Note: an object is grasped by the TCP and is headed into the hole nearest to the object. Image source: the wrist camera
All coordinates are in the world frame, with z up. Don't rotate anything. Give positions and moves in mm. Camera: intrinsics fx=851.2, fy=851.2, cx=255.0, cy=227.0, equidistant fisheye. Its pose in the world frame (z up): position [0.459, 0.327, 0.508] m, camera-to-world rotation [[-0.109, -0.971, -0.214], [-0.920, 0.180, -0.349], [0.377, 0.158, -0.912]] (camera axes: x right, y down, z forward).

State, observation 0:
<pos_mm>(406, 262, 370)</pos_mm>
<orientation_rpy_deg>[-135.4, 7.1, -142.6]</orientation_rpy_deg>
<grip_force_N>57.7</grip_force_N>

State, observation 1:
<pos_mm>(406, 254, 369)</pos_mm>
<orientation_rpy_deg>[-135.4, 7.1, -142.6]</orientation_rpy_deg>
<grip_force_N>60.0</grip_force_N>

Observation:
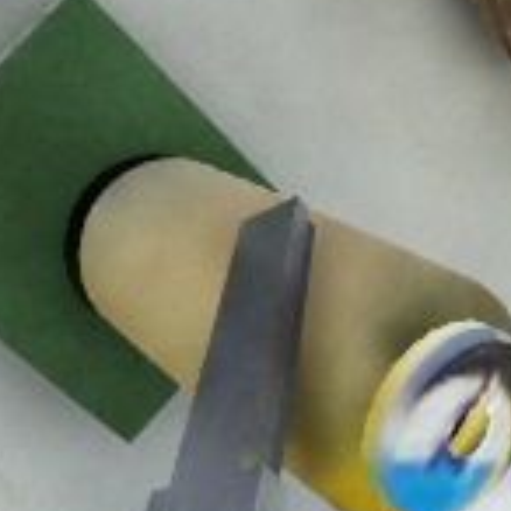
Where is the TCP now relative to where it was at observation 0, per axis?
(0, -8, -1)

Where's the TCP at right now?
(406, 254, 369)
